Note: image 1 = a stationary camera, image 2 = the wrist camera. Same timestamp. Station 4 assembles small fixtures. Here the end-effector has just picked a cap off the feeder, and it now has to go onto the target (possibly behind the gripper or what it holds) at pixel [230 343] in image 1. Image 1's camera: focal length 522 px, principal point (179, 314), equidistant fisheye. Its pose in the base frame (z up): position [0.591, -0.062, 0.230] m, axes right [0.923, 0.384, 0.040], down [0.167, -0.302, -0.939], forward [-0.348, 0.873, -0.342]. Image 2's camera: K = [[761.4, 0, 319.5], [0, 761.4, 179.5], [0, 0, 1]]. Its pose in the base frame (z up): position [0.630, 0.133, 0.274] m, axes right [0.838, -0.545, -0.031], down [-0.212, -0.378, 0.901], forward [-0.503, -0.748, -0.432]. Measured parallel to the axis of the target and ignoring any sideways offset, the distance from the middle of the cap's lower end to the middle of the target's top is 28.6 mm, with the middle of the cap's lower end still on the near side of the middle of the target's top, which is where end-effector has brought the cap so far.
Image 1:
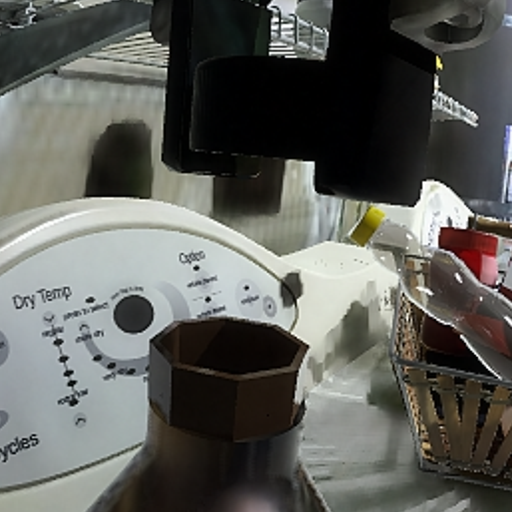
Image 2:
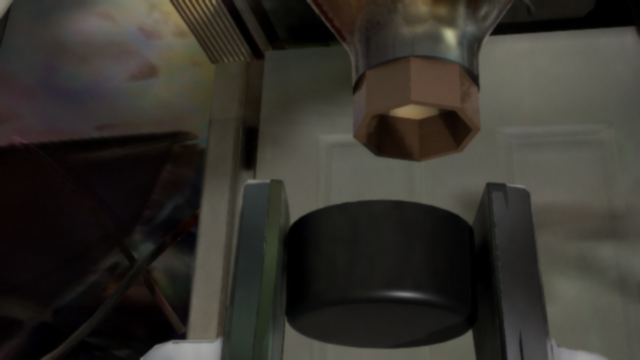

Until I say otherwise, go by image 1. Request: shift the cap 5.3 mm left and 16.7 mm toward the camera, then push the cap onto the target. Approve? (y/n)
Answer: Yes. It's already straight, so go ahead.
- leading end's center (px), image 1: (278, 156)
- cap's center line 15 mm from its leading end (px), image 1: (284, 71)
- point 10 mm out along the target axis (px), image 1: (235, 281)
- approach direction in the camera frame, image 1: [-0.04, 0.94, 0.34]
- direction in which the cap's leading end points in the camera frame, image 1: [-0.05, 0.94, 0.34]
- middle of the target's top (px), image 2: (415, 133)
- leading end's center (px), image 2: (379, 236)
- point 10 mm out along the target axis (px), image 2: (417, 178)
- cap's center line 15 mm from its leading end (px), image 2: (380, 324)
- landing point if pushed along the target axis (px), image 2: (379, 91)
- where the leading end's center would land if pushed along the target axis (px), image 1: (265, 311)
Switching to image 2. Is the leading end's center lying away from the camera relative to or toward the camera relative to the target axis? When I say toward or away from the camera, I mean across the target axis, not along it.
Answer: toward
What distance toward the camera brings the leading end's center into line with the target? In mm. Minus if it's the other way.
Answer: -16.1
